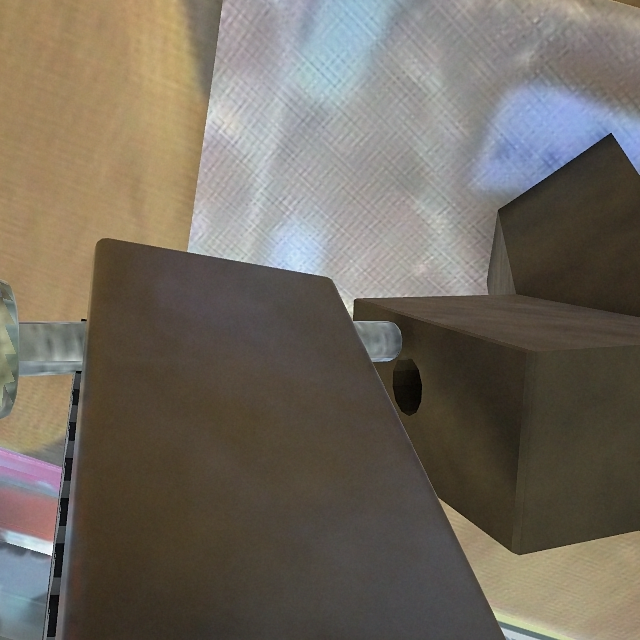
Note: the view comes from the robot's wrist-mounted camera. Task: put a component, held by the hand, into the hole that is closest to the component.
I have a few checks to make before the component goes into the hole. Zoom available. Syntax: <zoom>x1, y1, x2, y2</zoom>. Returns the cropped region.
<zoom>290, 190, 520, 420</zoom>
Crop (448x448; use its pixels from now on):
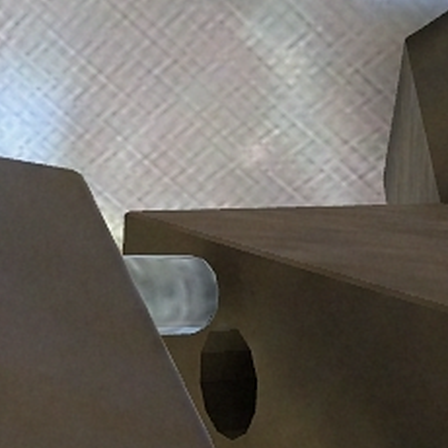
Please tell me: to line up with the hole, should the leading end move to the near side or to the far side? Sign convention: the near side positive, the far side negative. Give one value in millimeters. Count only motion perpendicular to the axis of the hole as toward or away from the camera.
-0.5
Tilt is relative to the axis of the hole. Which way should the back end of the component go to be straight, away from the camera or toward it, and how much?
Away from the camera, 10 degrees.
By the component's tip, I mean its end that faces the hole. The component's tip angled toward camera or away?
away
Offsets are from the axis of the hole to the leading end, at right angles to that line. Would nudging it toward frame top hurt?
Yes
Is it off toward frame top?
Yes
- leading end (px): [198, 293]
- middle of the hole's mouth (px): [227, 381]
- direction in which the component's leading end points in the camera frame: [0.85, 0.00, 0.53]
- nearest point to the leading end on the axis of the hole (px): [201, 383]
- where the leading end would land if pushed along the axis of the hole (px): [224, 292]
